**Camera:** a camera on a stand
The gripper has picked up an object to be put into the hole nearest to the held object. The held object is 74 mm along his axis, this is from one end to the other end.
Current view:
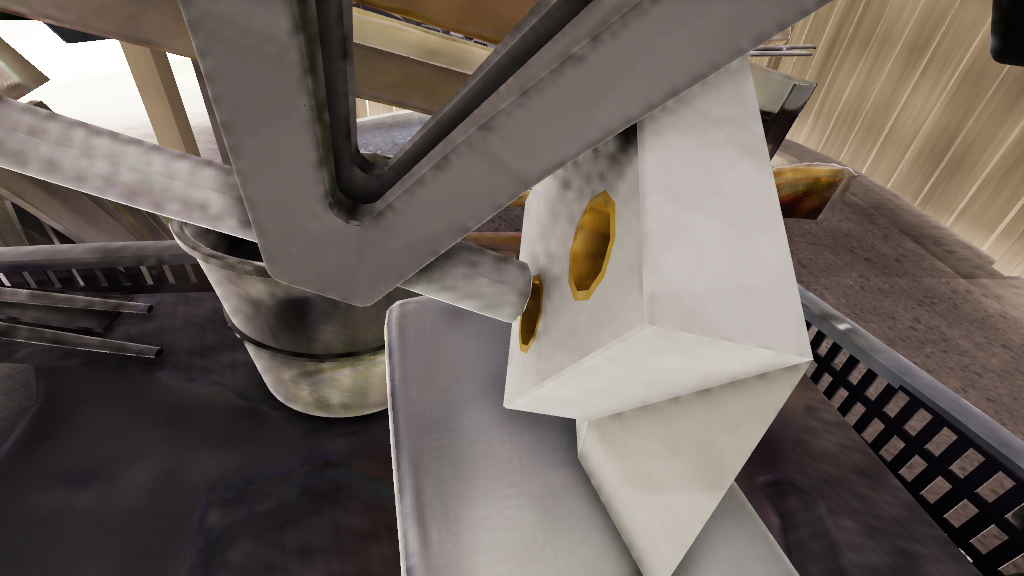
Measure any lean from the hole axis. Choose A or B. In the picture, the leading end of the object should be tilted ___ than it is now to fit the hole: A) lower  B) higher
B
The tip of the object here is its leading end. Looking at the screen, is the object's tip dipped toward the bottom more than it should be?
Yes
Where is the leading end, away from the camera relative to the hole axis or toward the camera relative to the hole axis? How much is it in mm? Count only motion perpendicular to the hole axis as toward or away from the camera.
Toward, 1.6 mm
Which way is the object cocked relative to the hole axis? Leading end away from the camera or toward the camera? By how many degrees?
Away, 9°
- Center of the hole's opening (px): [530, 312]
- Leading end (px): [519, 293]
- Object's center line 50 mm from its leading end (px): [198, 188]
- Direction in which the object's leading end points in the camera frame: [0.89, 0.29, 0.35]
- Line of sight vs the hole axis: 75°
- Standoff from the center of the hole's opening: 3.1 mm
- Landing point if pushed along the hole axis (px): [535, 296]
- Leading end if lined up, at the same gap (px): [514, 309]
